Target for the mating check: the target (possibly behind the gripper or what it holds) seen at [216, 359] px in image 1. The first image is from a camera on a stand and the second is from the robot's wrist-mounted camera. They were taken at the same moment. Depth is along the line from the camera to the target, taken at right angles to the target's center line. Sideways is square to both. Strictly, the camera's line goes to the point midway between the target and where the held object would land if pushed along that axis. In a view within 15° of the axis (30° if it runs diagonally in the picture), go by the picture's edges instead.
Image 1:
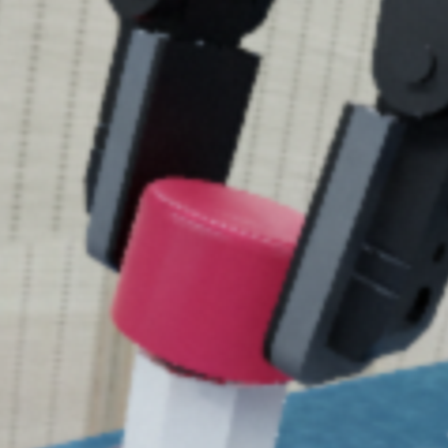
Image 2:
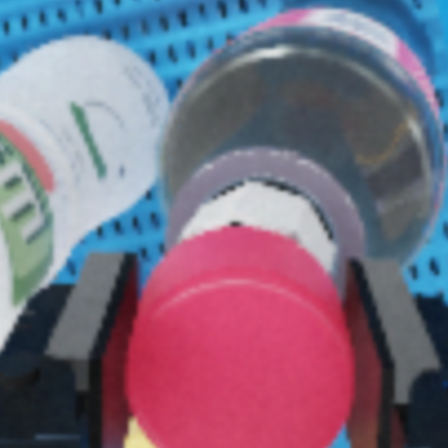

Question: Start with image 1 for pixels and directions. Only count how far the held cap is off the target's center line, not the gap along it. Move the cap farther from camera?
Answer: Yes

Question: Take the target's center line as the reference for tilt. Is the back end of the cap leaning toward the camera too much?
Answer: Yes

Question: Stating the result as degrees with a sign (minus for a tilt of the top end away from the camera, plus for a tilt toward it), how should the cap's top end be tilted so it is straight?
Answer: -5°

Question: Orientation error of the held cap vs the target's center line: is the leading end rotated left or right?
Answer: Left

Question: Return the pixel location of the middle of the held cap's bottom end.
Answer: (207, 334)

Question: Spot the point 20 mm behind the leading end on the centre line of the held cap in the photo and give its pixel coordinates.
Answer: (248, 211)

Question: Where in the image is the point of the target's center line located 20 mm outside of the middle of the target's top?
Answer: (239, 234)

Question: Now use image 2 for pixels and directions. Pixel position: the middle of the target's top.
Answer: (243, 291)

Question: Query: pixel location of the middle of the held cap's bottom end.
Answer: (239, 324)

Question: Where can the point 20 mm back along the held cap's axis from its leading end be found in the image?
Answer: (239, 382)

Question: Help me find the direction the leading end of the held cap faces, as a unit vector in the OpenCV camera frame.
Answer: [0.04, -0.17, 0.99]

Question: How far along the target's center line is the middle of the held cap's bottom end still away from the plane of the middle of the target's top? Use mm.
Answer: 4.5 mm

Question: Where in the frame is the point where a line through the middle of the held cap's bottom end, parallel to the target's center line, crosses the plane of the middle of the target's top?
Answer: (244, 313)

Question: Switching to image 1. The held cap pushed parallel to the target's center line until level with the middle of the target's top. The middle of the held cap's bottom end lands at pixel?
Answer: (202, 362)
